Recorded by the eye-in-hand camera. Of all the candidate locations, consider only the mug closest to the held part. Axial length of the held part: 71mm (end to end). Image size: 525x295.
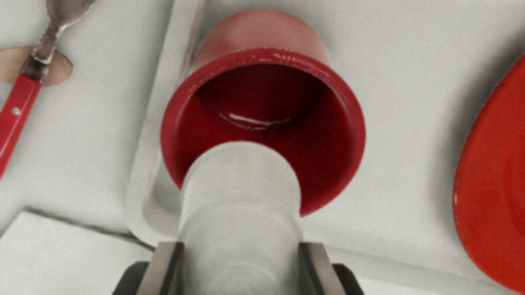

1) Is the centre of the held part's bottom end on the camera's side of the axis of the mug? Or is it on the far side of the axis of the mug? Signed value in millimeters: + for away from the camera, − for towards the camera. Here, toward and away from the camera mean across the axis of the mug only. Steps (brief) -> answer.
Leading end at (241, 197), mug at (262, 147)
Gap along the axis ≈ 36.5 mm
Pushed straight in, it lands at (240, 146)
Its miss has a component of 1.5 px towards the camera
Scale that way ≈ 1.9 px/mm
Offset = 1.5 / 1.9 = 0.8 mm
So: -0.8
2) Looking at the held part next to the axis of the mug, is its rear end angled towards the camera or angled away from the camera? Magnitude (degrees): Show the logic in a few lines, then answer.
If it were straight, the held part would be seen about 38° from end-on
It's seen about 21° from end-on
Its rear end leans 38 - 21 = 17° towards the camera, so its leading end points away from the camera
So: Towards, 17 degrees
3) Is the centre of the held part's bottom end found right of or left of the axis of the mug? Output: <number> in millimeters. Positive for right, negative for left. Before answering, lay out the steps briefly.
Leading end at (241, 197), mug at (262, 147)
Gap along the axis ≈ 36.5 mm
Pushed straight in, it lands at (240, 146)
Its miss has a component of 21.7 px left
Scale that way ≈ 2.26 px/mm
Offset = 21.7 / 2.26 = 9.6 mm
So: -9.6
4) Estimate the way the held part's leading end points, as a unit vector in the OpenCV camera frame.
[-0.04, -0.27, 0.96]
